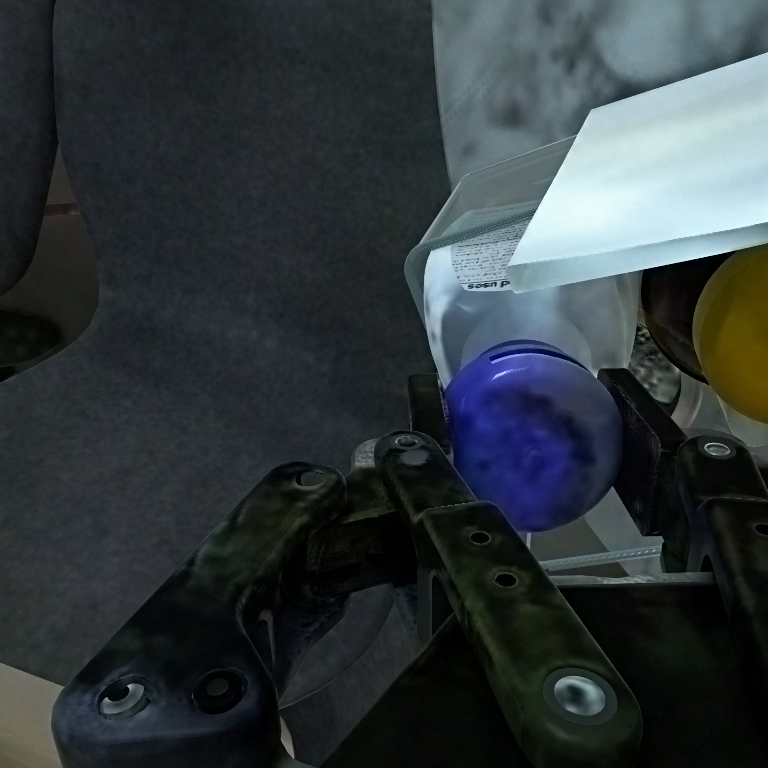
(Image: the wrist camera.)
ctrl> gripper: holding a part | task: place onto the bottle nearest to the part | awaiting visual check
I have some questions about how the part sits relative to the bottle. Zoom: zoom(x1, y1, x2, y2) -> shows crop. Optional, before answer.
zoom(390, 330, 640, 580)
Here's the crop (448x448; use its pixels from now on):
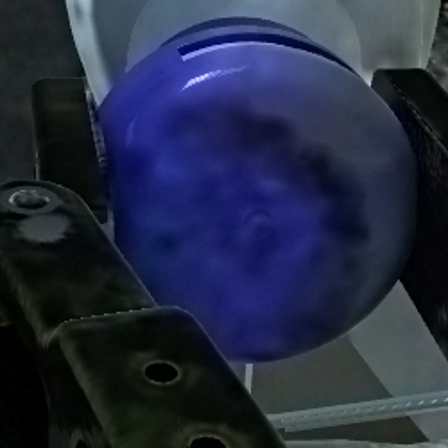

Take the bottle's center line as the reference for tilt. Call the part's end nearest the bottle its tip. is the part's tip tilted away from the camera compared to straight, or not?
yes

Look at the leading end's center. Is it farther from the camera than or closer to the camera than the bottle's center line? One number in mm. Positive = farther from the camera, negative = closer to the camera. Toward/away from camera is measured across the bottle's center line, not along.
0

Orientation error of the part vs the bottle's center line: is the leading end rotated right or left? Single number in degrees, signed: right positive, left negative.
-12

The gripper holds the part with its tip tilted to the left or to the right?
The tip is tilted to the left.

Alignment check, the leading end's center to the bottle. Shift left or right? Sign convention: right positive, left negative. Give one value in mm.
0
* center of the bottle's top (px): [238, 116]
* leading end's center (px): [234, 176]
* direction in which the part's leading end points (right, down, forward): [0.00, -0.29, 0.96]
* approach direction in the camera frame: [0.21, -0.46, 0.86]
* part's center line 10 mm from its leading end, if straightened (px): [230, 219]
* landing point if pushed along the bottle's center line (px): [239, 115]
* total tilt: 16°
